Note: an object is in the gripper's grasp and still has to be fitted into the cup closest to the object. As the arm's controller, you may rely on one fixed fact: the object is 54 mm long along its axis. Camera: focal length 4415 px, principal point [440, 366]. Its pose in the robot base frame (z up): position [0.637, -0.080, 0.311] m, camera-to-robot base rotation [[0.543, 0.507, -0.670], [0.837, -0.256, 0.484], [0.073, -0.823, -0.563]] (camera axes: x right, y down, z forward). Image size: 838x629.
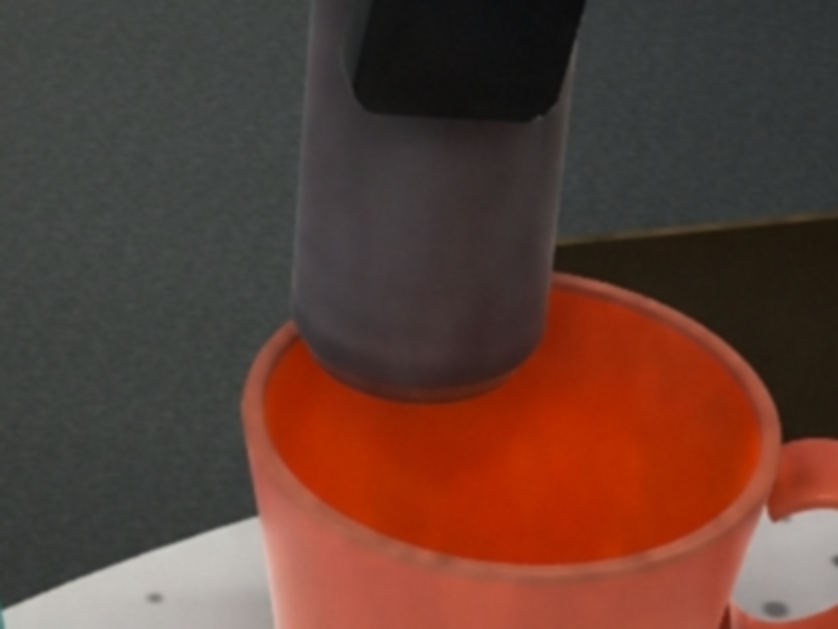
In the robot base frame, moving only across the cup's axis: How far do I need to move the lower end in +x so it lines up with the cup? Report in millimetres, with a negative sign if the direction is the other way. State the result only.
13.9
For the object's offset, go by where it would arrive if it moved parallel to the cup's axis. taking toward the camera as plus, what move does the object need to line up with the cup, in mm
+9.0 mm
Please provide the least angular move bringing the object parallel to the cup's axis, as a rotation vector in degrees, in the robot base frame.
[0, 0, 0]
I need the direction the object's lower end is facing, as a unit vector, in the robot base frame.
[0.00, 0.00, -1.00]
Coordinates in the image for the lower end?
[415, 342]
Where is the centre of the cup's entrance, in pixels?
[513, 412]
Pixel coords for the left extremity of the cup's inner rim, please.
[263, 388]
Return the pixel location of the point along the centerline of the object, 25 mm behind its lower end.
[432, 147]
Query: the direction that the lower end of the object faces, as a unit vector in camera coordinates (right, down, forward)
[-0.08, 0.82, 0.57]
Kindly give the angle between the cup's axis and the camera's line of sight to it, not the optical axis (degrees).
55°
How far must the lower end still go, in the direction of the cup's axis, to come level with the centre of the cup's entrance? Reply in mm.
1.8 mm
